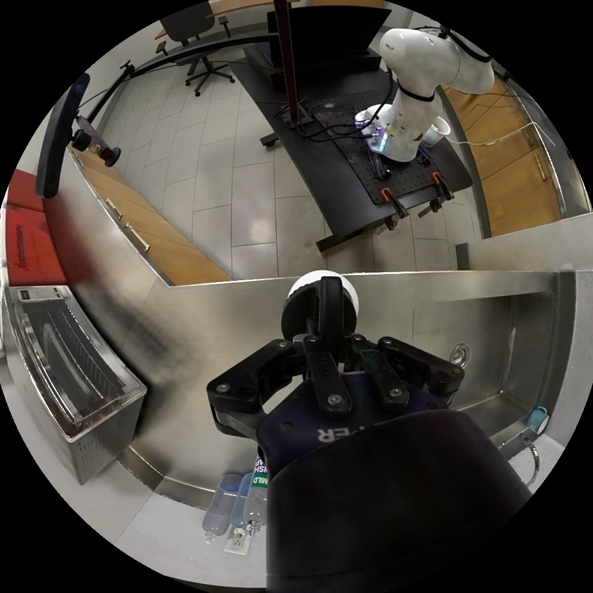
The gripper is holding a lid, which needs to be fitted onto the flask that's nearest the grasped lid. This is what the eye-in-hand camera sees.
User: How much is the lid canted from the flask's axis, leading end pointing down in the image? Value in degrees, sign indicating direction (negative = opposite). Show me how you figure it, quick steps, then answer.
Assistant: Leading end at [316, 317]
50 mm back along its center line: [327, 336]
If it were straight, that would be at [319, 326]
The difference has a component of 10.4 px down in the image
At about 1.3 px/mm, that's 10.4 / 1.3 = 8.0 mm
Its rear end leans asin(8.0 / 50) = 9° that way, so its leading end points up in the image
Answer: -9
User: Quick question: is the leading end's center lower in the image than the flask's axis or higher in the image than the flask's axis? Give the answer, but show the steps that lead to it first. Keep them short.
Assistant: Leading end at [316, 317], flask at [325, 309]
Gap along the axis ≈ 18.7 mm
Pushed straight on, it lands at [315, 314]
Its miss has a component of 4.6 px down in the image
Scale that way ≈ 0.94 px/mm
Offset = 4.6 / 0.94 = 4.9 mm
Answer: lower
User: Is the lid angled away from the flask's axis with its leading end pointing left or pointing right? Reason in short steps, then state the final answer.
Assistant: Leading end at [316, 317]
50 mm back along its center line: [327, 336]
If it were straight, that would be at [319, 326]
The difference has a component of 8.6 px right
At about 1.33 px/mm, that's 8.6 / 1.33 = 6.5 mm
Its rear end leans asin(6.5 / 50) = 7° that way, so its leading end points left
Answer: left
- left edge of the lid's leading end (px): [280, 318]
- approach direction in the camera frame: [0.05, -0.05, 1.00]
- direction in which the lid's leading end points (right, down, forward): [-0.07, -0.21, 0.98]
